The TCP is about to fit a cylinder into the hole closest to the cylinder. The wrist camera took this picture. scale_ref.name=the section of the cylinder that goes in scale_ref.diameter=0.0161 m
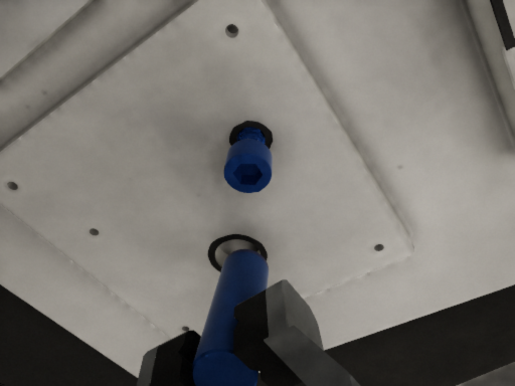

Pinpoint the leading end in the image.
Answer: (245, 268)
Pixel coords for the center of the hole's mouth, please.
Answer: (237, 256)
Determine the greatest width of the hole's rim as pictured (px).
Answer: 46
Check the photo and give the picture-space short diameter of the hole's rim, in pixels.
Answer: 33
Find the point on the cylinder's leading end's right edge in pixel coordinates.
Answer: (268, 271)
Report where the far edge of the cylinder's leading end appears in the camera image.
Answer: (243, 288)
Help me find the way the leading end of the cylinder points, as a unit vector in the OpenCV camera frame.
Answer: [0.08, -0.34, 0.94]
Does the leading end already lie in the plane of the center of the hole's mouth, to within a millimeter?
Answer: no
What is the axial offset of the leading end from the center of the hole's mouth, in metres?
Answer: 0.009
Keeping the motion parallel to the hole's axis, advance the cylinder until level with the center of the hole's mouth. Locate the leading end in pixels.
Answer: (247, 250)
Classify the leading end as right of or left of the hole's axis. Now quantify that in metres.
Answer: 0.003 m right
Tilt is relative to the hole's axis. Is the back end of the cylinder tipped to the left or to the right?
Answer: left
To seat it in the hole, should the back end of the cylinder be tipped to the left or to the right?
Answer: right
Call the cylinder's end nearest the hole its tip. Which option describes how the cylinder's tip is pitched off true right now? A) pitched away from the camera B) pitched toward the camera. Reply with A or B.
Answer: A
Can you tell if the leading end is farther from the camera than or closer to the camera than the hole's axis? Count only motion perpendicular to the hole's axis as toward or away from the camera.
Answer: closer
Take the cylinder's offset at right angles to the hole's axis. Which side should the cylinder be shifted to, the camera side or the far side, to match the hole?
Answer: The far side, 3 mm.
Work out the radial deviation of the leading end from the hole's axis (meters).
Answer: 0.005
